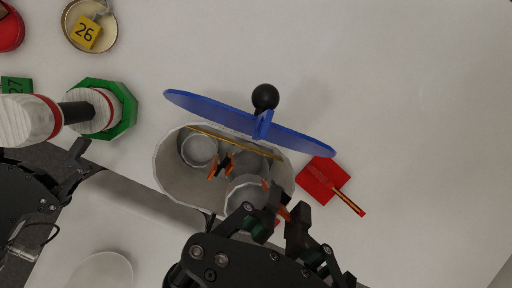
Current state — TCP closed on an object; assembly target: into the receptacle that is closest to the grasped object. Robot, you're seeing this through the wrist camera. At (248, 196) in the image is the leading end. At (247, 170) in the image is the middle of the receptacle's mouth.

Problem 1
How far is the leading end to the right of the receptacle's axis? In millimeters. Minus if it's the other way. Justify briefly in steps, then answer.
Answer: Leading end at (248, 196), receptacle at (247, 170)
Gap along the axis ≈ 83.5 mm
Pushed straight in, it lands at (243, 171)
Its miss has a component of 4.0 px to the left
Scale that way ≈ 0.76 px/mm
Offset = 4.0 / 0.76 = 5.3 mm
So: -5.3
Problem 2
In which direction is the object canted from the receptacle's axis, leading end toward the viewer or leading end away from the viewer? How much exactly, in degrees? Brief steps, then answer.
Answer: If it were straight, the object would be seen about 24° from end-on
It's seen about 16° from end-on
Its rear end leans 24 - 16 = 8° toward the viewer, so its leading end points away from the viewer
So: Away, 8°
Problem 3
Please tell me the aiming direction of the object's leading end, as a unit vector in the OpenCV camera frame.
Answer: [-0.08, -0.08, 0.99]
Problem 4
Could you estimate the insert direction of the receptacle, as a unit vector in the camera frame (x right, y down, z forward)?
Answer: [-0.11, -0.20, 0.97]
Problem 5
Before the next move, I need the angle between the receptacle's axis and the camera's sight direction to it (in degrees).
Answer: 18°
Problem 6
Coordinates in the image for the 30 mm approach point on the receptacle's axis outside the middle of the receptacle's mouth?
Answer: (249, 178)
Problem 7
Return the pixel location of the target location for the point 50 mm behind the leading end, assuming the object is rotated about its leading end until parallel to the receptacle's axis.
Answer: (254, 221)
